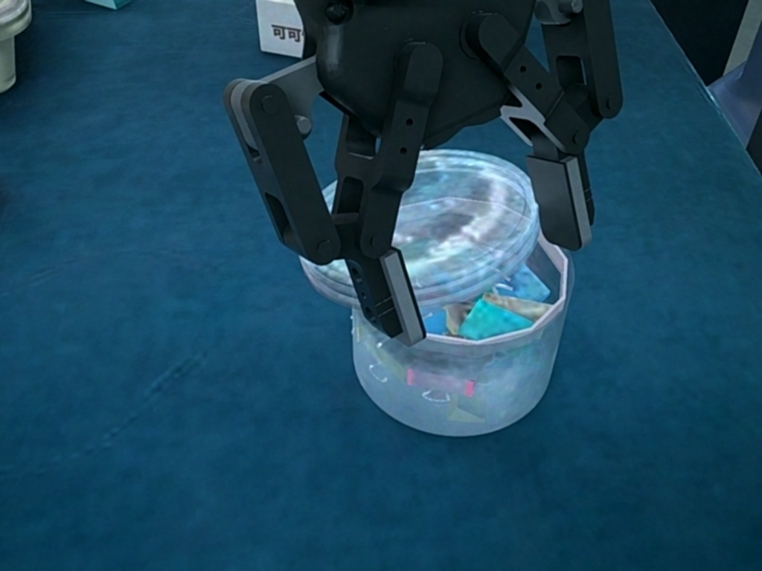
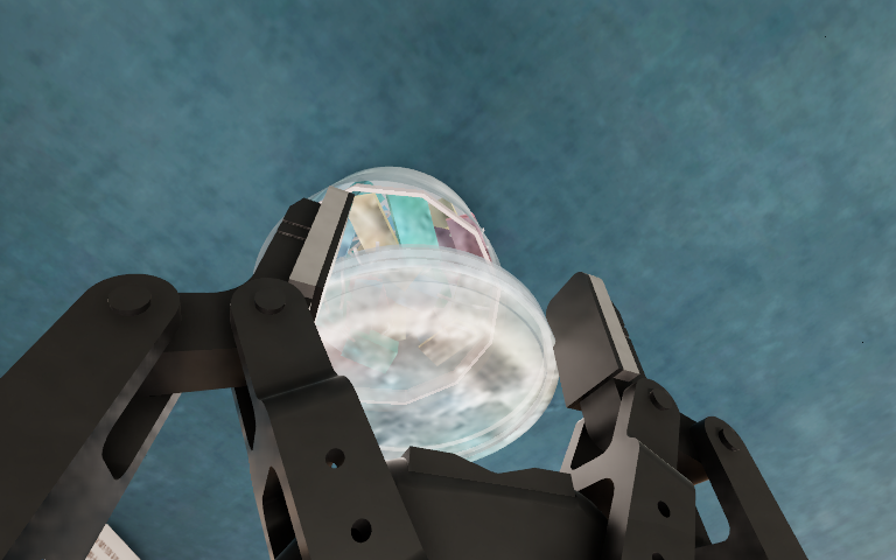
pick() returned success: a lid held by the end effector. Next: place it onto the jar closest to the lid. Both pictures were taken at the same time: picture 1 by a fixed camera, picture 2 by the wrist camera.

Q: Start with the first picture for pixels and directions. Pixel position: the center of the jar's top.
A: (461, 263)
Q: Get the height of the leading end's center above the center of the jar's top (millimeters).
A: 16
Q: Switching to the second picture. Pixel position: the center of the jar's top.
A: (382, 308)
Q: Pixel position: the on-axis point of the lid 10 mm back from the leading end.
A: (412, 387)
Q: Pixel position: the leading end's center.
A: (412, 365)
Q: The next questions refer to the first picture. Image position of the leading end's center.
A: (418, 234)
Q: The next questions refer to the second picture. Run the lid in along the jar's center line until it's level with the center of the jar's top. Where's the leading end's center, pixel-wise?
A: (413, 342)
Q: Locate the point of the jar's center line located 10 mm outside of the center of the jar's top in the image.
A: (379, 319)
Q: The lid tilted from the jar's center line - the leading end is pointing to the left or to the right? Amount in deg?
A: 3° left
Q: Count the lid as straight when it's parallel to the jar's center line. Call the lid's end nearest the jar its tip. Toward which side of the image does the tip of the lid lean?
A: Left
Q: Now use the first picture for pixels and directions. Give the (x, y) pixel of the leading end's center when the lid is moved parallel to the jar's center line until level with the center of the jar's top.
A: (417, 263)
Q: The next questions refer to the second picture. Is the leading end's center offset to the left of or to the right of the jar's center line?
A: Right
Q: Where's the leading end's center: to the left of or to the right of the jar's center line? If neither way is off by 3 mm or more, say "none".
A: Right
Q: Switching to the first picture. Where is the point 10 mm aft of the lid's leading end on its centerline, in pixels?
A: (414, 215)
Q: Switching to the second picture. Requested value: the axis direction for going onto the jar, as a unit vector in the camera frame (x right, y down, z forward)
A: [-0.06, -0.35, 0.93]
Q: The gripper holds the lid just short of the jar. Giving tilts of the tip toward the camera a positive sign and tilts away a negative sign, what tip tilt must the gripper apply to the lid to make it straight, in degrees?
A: -13°
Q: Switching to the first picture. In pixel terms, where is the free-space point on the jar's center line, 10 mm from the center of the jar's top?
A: (463, 245)
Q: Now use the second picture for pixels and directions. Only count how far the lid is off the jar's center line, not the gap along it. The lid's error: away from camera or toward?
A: Away from the camera.
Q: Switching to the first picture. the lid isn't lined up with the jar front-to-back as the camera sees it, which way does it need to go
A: back, away from the camera
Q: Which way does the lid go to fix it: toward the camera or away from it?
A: Away from the camera, 2 mm.
